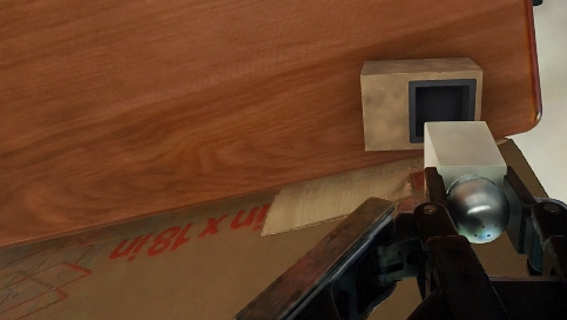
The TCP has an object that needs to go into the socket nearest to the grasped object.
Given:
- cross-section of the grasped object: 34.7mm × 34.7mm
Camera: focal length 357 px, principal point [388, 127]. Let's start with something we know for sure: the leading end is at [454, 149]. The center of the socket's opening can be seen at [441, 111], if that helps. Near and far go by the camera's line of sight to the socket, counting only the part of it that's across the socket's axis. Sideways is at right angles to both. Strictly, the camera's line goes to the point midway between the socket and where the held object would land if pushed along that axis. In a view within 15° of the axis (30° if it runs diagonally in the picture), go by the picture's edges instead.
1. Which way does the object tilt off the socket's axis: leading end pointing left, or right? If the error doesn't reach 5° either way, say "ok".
ok

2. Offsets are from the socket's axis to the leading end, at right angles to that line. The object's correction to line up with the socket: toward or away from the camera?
Toward

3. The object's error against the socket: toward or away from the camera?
Away

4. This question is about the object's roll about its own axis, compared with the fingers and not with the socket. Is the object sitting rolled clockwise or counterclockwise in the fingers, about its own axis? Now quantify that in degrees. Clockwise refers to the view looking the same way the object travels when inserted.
0°

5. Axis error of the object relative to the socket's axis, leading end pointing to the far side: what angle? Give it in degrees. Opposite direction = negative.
4

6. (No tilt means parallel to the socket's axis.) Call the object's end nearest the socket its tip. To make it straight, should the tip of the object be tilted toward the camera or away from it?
The tip should be tilted 4° toward the camera.

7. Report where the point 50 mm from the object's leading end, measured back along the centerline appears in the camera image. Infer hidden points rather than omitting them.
[469, 189]

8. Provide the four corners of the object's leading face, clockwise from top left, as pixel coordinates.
[424, 121], [485, 120], [482, 176], [424, 176]

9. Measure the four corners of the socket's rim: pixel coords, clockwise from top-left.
[415, 87], [469, 85], [467, 135], [415, 137]

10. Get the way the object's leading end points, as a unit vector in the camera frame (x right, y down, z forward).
[0.04, -0.30, 0.95]

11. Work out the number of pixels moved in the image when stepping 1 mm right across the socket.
1.5

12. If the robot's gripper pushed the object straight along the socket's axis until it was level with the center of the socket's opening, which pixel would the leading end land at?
[445, 127]

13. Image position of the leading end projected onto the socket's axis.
[450, 131]
